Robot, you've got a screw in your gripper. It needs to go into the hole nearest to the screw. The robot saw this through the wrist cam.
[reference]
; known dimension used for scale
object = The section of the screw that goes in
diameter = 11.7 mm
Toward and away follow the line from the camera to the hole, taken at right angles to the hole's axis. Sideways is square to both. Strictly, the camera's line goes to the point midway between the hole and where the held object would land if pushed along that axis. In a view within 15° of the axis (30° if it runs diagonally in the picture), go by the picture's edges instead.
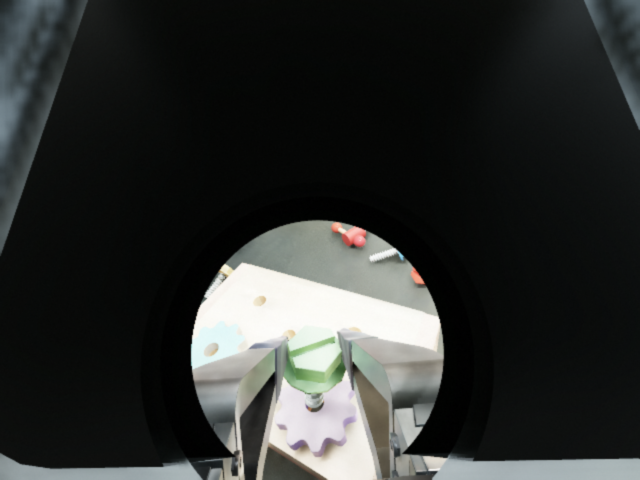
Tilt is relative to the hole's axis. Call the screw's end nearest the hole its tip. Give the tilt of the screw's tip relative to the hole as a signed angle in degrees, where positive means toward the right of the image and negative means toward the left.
-10°

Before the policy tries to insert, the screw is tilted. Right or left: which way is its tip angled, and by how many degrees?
Left, 10 degrees

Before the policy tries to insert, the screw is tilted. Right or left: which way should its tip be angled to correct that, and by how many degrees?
Right, 10 degrees
